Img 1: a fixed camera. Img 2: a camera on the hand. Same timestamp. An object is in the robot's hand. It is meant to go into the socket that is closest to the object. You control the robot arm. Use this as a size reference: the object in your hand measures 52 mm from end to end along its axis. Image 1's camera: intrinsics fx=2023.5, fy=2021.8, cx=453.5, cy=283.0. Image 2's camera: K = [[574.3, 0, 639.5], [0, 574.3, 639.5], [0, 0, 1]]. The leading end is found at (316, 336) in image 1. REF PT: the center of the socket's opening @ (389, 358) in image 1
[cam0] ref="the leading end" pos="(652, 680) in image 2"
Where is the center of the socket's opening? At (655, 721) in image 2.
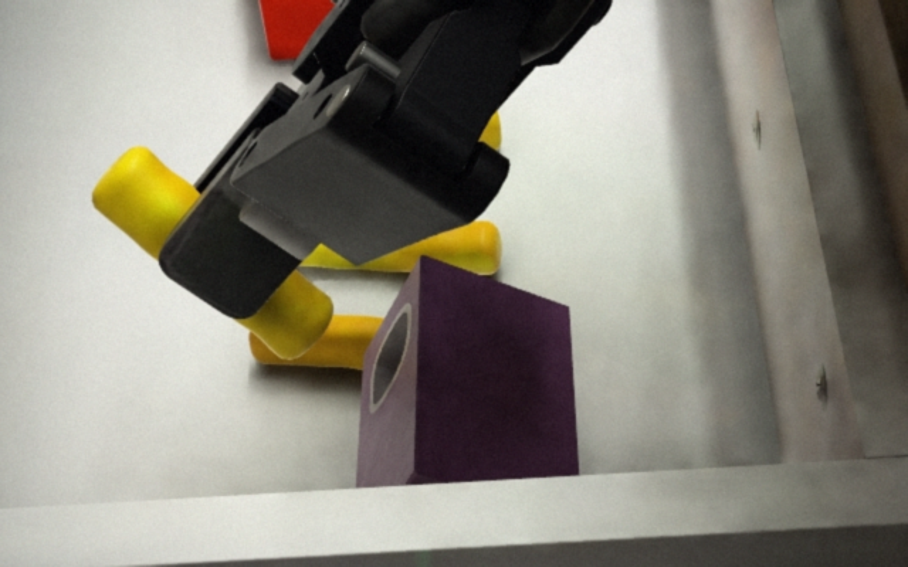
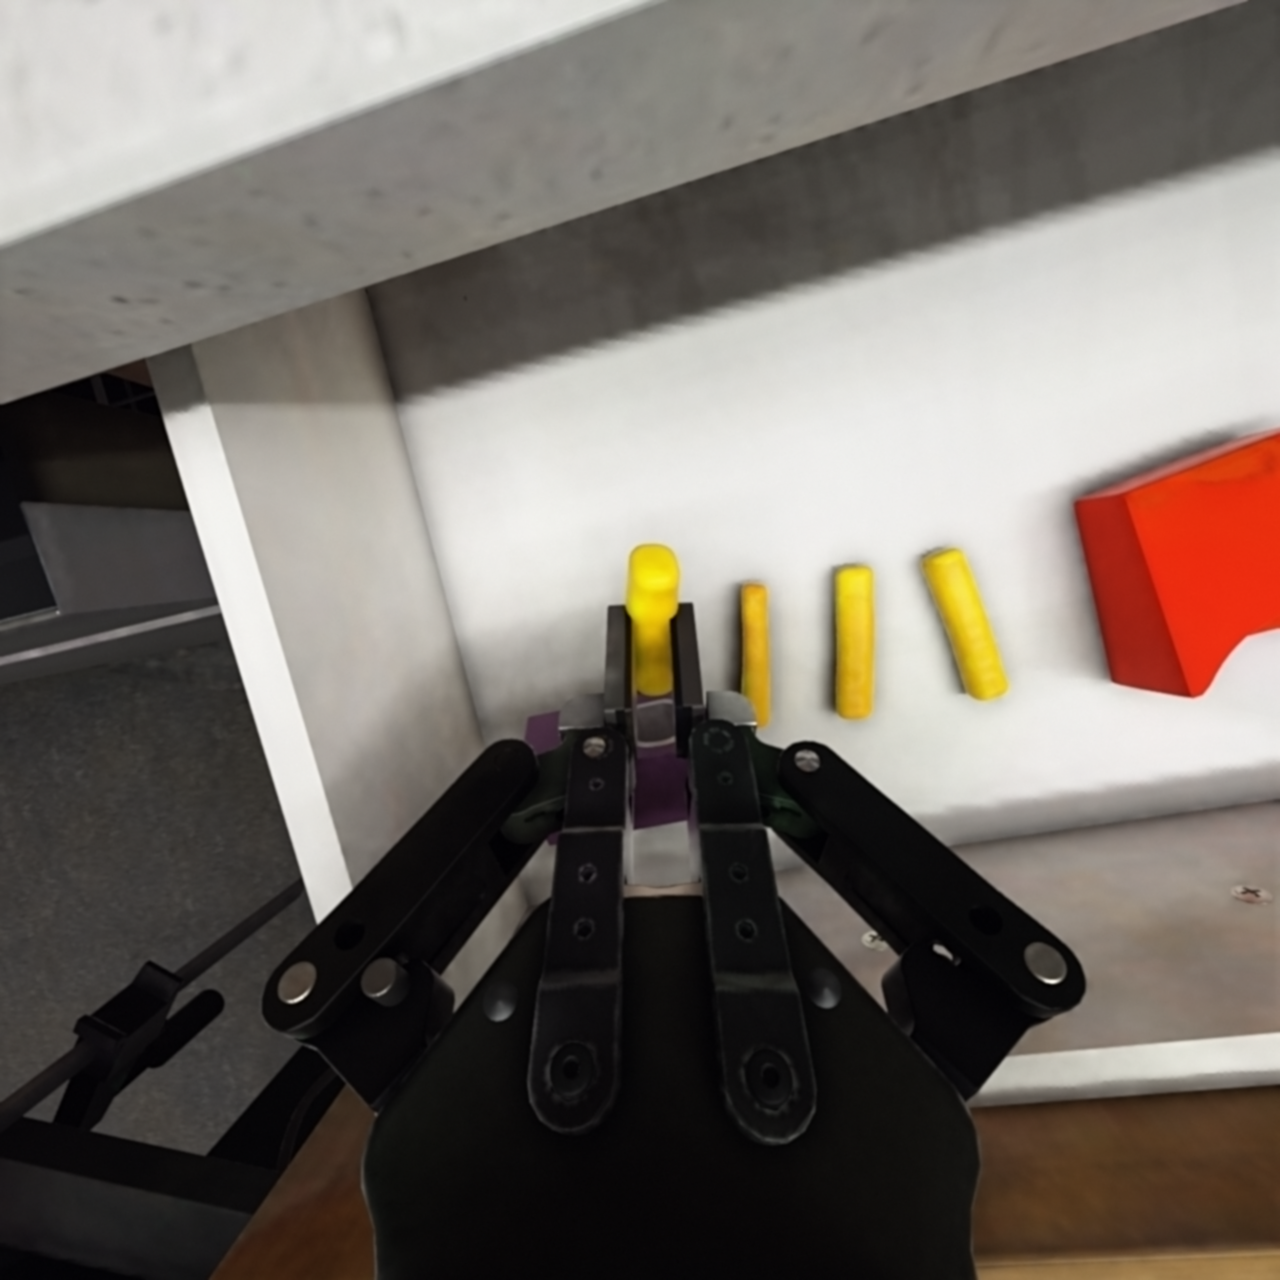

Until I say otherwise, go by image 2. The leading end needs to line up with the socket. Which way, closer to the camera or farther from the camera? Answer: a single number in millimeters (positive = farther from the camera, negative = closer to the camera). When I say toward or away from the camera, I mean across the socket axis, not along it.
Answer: -2.6
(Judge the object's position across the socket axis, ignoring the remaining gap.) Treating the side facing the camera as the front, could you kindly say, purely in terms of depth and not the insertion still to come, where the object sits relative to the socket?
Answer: Behind it
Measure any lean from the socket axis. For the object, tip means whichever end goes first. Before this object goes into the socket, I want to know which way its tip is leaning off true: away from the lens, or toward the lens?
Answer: Away from the lens
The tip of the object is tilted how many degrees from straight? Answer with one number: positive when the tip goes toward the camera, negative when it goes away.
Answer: -18°
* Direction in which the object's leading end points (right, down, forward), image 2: [0.01, 0.62, 0.79]
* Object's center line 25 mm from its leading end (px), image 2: (653, 629)
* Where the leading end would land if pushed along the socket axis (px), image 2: (662, 714)
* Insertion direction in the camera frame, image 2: [0.22, 0.79, 0.57]
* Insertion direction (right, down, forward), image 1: [0.91, 0.32, 0.26]
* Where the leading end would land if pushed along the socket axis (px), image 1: (384, 359)
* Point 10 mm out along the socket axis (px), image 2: (648, 699)
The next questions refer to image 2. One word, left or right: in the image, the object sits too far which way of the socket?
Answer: right
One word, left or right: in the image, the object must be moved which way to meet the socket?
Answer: left
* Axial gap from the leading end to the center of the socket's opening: 14.7 mm
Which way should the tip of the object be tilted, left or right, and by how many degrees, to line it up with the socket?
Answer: Right, 9 degrees
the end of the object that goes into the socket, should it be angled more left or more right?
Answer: right
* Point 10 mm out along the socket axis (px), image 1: (343, 342)
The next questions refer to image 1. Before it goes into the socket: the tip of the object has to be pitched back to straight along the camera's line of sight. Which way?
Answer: Toward the lens
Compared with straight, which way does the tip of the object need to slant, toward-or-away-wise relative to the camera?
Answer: Toward the camera
